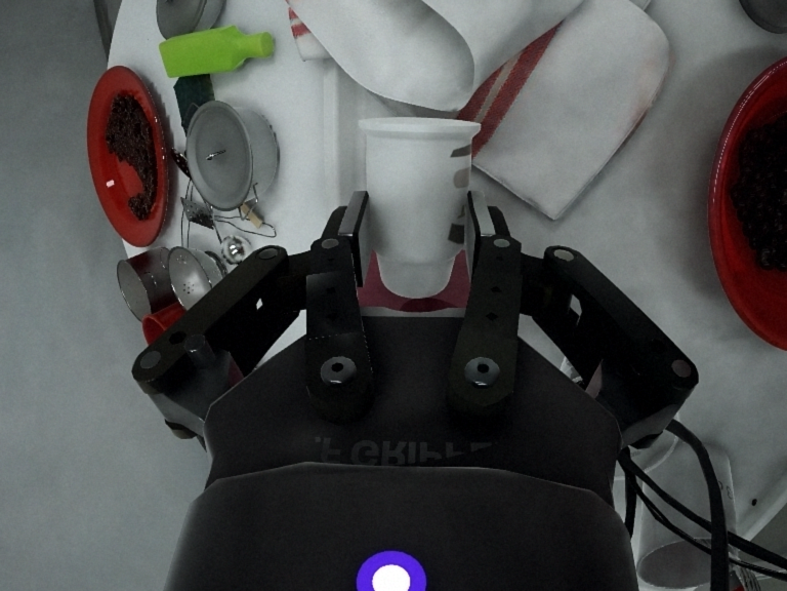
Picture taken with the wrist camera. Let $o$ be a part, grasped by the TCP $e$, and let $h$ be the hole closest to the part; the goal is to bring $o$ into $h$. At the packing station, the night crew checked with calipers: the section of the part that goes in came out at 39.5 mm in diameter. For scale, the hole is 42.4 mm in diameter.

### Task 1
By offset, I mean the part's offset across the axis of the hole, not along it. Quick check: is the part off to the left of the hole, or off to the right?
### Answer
It's off to the left.
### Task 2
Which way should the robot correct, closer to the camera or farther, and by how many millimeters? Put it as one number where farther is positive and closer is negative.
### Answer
+17 mm
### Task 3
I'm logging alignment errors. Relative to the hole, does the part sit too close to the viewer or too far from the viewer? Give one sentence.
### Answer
It sits too close to the viewer.
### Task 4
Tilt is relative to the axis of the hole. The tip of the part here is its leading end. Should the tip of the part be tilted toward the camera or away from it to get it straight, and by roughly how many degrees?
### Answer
Away from the camera, 3°
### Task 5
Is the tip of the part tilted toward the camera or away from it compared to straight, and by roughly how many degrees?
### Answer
Toward the camera, 3°
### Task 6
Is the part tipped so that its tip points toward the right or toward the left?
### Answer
Its tip points toward the right.
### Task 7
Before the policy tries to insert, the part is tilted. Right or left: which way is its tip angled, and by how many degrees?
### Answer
Right, 14 degrees
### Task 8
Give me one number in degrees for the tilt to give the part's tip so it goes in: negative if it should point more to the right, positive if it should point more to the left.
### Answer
+14°
